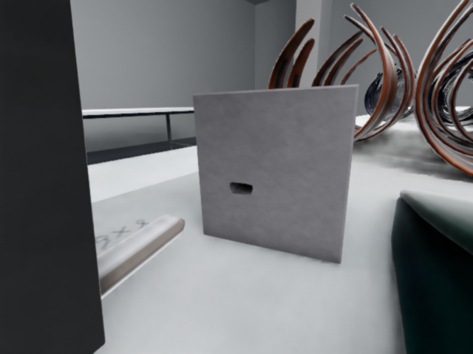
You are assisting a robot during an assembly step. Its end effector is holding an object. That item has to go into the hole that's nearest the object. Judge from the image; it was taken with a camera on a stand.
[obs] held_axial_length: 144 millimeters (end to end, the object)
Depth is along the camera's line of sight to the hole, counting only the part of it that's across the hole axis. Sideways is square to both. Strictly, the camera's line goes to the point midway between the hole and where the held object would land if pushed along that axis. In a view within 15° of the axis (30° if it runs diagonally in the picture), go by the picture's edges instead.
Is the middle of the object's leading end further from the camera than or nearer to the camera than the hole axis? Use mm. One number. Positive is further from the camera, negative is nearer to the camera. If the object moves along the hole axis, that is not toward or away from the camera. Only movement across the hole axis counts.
0.6

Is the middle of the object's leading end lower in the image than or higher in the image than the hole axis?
Higher

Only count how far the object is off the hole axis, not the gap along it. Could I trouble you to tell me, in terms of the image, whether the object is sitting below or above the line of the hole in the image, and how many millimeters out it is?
Above, 3.4 mm

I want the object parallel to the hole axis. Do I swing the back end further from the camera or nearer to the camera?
Nearer

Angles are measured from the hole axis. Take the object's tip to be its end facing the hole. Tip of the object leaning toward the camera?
Yes

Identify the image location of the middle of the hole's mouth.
[241, 188]

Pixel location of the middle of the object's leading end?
[176, 221]

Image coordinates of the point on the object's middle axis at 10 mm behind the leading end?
[146, 243]

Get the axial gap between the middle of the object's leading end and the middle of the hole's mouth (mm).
34.7

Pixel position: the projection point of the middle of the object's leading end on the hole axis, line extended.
[185, 231]
